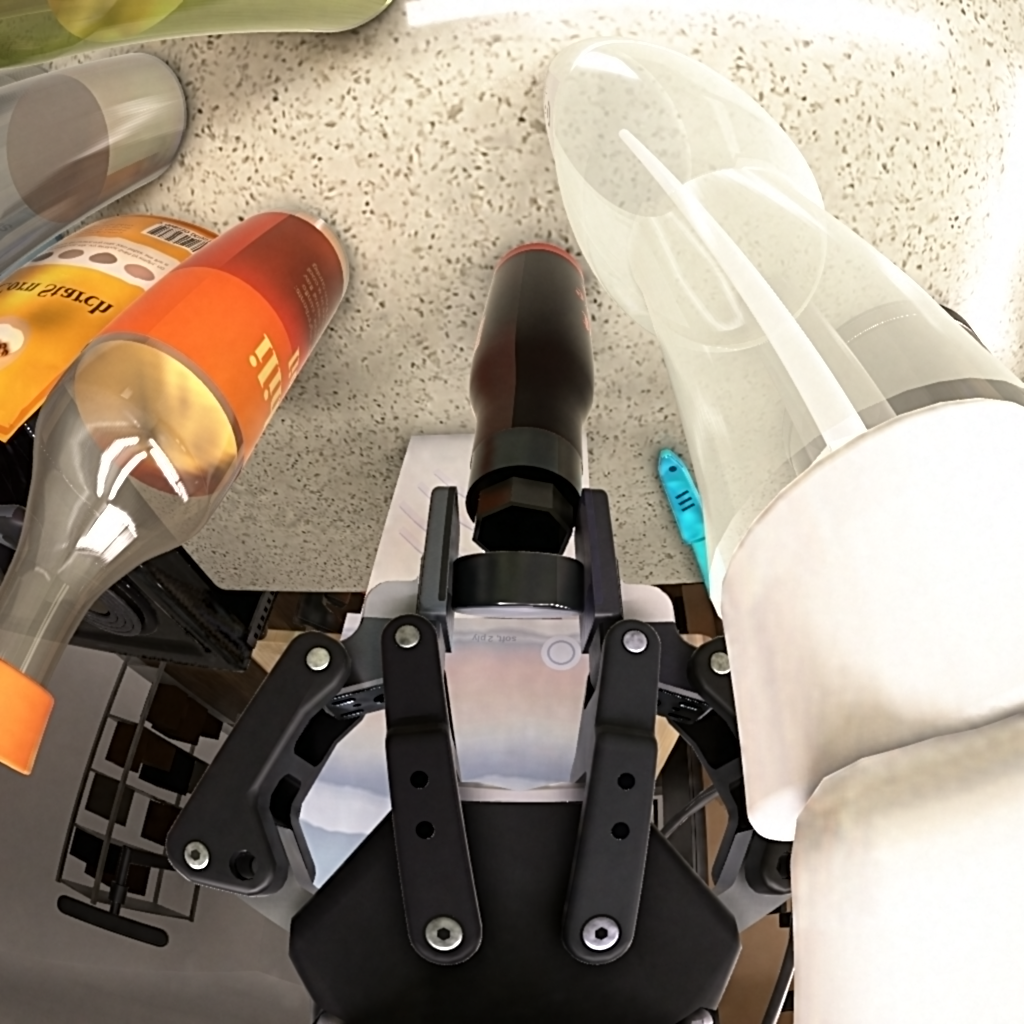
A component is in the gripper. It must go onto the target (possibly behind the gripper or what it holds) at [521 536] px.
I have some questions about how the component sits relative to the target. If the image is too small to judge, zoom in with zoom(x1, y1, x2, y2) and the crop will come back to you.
zoom(420, 440, 610, 630)
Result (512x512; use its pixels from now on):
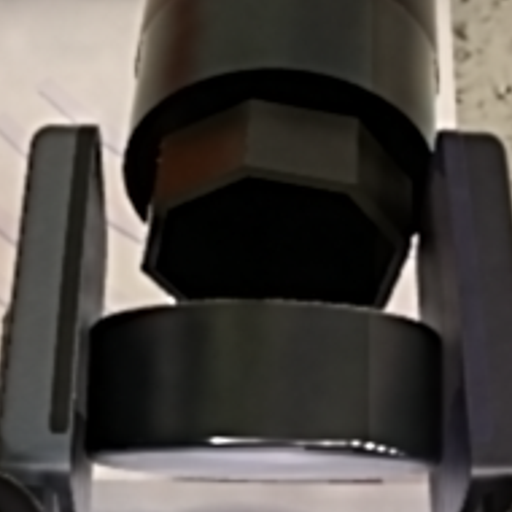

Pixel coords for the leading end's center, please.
[265, 332]

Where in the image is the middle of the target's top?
[274, 259]

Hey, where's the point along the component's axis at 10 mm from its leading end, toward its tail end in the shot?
[262, 441]

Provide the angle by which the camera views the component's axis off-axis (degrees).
80

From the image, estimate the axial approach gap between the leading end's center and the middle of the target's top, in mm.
11

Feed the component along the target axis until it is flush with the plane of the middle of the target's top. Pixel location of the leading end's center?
[271, 240]

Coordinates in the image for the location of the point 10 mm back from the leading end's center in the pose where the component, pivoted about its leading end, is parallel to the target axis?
[258, 424]

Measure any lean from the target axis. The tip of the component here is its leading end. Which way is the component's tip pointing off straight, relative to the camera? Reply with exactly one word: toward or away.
toward

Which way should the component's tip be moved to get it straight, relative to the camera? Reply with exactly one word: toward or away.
away

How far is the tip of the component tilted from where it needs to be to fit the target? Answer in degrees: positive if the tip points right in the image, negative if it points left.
-3°

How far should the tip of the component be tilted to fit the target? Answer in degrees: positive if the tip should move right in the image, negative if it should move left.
+3°

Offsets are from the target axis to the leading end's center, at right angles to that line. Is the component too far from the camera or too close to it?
Too close to the camera, by 3 mm.

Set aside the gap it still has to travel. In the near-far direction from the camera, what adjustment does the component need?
Move it farther from the camera.
